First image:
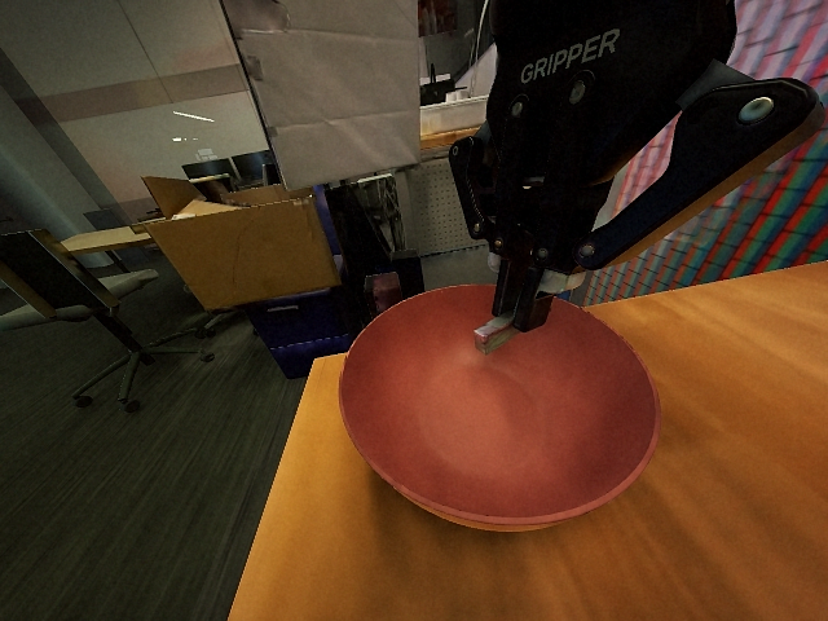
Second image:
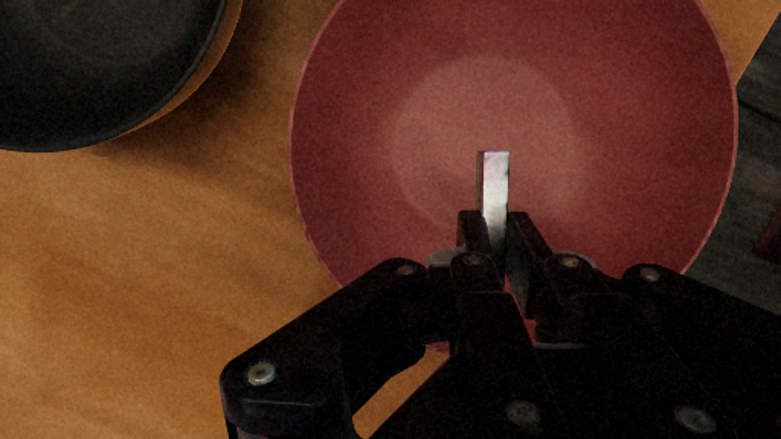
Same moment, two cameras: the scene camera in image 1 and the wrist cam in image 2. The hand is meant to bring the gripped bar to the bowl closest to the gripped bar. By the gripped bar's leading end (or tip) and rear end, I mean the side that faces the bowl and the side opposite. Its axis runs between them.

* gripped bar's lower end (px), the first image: (514, 329)
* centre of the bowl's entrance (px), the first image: (474, 349)
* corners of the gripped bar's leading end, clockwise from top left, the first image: (474, 348), (538, 306), (551, 311), (486, 356)
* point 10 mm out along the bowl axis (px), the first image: (474, 336)
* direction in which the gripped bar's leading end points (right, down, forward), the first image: [0.22, 0.82, 0.53]
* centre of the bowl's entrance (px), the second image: (507, 157)
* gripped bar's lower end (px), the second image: (486, 227)
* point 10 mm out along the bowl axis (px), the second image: (513, 159)
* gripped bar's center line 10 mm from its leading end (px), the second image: (492, 231)
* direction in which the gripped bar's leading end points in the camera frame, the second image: [0.00, -0.14, 0.99]
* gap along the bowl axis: 6.9 mm
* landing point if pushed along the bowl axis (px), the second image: (483, 223)
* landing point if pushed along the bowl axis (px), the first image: (514, 337)

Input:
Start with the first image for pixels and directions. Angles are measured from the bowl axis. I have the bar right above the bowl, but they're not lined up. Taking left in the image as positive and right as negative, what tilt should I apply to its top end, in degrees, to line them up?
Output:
-4°

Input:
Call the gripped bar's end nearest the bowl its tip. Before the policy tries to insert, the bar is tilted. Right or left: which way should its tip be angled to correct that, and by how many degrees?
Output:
Left, 4 degrees

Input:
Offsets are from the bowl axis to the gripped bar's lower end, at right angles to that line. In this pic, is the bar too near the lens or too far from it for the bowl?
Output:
Too far

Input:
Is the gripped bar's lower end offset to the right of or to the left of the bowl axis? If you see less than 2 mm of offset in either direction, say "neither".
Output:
right

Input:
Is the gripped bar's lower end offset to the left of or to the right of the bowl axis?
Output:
right
